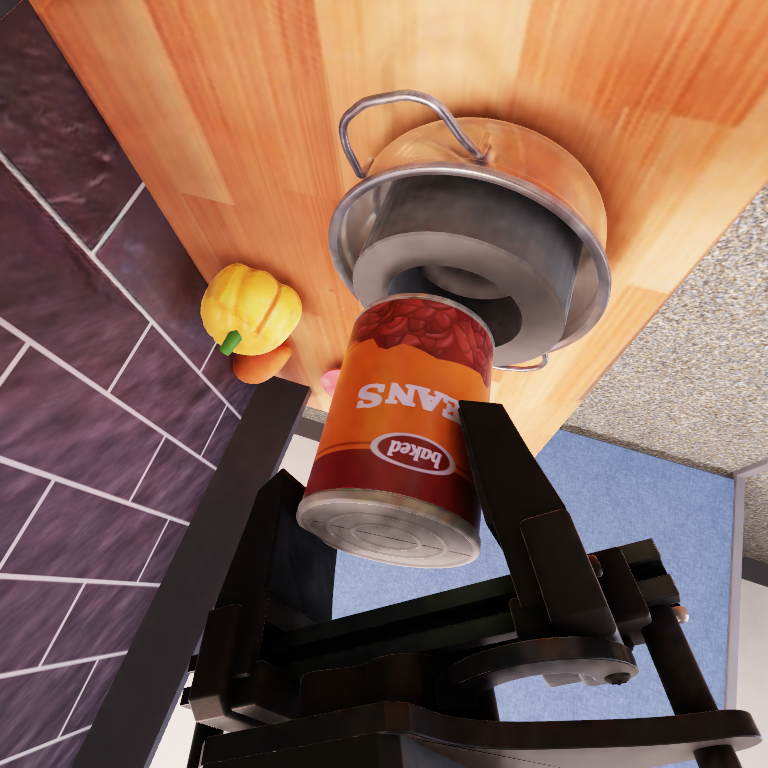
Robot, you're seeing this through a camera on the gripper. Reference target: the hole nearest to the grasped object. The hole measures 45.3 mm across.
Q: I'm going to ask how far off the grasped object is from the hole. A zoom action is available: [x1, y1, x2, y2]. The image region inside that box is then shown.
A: [250, 100, 720, 570]
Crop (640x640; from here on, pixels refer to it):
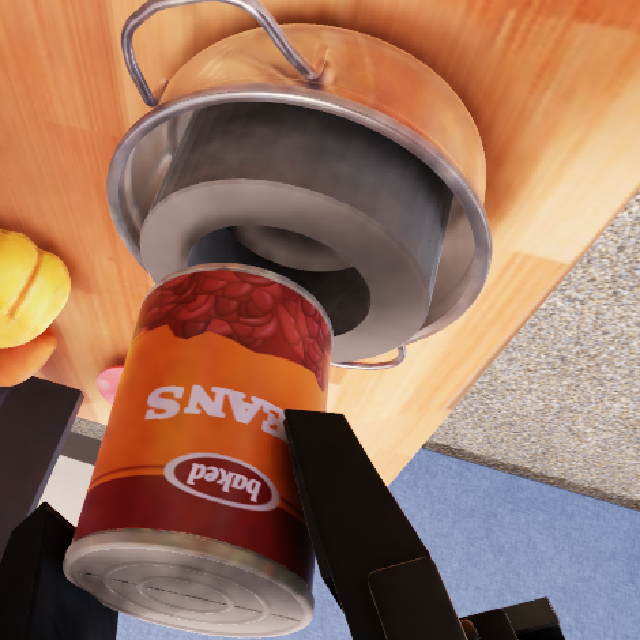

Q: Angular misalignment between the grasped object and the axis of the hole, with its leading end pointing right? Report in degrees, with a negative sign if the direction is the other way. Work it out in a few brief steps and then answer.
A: Leading end at [234, 333]
50 mm back along its center line: [196, 537]
If it were straight, that would be at [161, 542]
The difference has a component of 31.5 px right
At about 5.2 px/mm, that's 31.5 / 5.2 = 6.1 mm
Its tail end leans asin(6.1 / 50) = 7° that way, so its leading end points left
So: -7

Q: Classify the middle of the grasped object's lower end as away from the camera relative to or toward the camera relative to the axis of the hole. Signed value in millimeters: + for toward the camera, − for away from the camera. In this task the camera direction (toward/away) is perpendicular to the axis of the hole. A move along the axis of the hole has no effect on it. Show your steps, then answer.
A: Leading end at [234, 333], hole at [275, 288]
Gap along the axis ≈ 17.1 mm
Pushed straight in, it lands at [255, 273]
Its miss has a component of 7.9 px toward the camera
Scale that way ≈ 2.32 px/mm
Offset = 7.9 / 2.32 = 3.4 mm
So: 3.4

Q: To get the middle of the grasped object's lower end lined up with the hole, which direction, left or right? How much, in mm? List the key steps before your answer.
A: Leading end at [234, 333], hole at [275, 288]
Gap along the axis ≈ 17.1 mm
Pushed straight in, it lands at [255, 273]
Its miss has a component of 24.3 px left
Scale that way ≈ 4.16 px/mm
Offset = 24.3 / 4.16 = 5.8 mm
So: Right, 5.8 mm

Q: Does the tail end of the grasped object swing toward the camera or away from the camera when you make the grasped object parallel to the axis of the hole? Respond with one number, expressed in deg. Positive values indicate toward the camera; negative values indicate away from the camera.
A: -12
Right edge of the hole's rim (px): [365, 317]
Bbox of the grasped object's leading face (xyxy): [139, 260, 333, 390]
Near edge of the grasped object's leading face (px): [252, 264]
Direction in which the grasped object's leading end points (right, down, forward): [0.19, -0.80, 0.56]
